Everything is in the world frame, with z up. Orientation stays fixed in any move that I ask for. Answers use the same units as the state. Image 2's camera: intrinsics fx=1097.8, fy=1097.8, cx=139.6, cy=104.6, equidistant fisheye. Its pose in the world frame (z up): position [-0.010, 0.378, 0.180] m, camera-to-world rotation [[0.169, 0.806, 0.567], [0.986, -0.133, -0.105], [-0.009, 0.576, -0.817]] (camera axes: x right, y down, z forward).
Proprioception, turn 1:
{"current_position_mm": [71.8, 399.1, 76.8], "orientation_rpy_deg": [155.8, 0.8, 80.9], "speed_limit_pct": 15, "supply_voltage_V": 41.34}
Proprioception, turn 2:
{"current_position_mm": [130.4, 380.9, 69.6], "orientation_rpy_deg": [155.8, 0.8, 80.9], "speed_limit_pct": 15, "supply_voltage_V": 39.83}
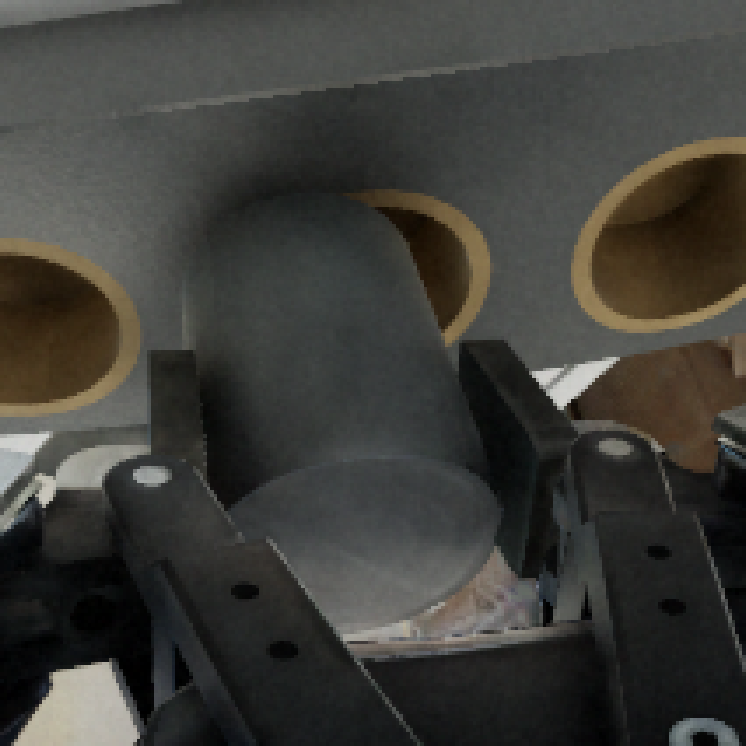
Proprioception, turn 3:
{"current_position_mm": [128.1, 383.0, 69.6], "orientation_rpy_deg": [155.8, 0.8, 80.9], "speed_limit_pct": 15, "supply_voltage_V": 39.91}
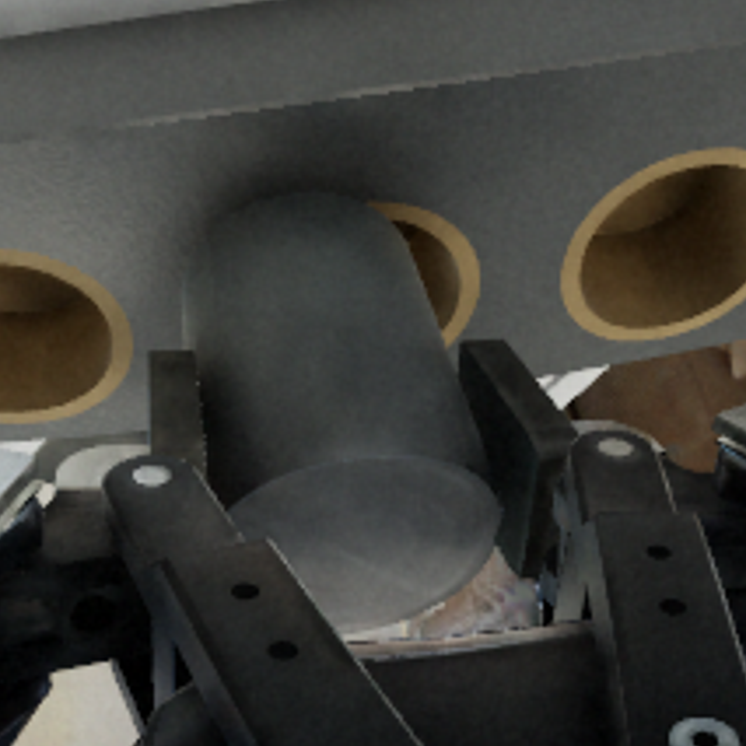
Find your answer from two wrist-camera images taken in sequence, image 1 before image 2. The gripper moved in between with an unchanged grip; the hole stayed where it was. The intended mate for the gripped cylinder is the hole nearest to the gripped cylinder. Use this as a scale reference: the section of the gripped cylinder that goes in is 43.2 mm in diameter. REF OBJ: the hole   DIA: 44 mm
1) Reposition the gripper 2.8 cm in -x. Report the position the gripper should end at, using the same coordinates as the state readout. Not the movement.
[100.1, 383.0, 69.6]

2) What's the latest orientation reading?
[155.8, 0.8, 80.9]

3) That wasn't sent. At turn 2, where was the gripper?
[130.4, 380.9, 69.6]
